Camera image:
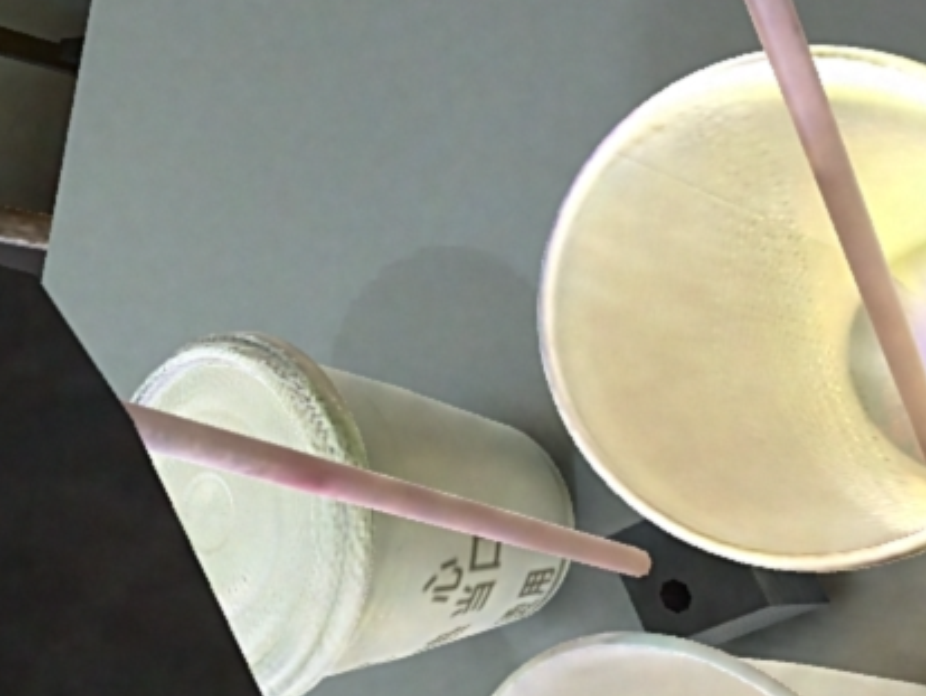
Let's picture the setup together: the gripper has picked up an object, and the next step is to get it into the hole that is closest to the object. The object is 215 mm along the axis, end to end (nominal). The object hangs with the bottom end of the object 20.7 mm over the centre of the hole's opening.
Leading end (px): (638, 562)
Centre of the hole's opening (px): (675, 595)
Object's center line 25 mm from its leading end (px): (577, 546)
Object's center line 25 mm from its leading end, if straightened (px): (567, 563)
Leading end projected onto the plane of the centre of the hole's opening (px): (691, 562)
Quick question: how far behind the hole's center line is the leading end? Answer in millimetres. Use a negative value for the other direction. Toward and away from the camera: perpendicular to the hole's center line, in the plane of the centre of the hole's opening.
-4.7
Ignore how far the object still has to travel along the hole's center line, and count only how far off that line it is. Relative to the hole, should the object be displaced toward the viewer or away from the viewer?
Away from the viewer
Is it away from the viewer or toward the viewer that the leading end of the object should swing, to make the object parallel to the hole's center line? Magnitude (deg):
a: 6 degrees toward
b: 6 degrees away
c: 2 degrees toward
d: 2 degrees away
a
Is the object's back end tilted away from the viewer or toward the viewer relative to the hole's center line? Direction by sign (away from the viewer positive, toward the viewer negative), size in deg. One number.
-6
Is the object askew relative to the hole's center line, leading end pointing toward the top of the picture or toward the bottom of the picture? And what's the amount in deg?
Down, 7 degrees
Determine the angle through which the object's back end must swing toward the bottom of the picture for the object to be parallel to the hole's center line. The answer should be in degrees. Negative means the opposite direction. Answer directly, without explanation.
7
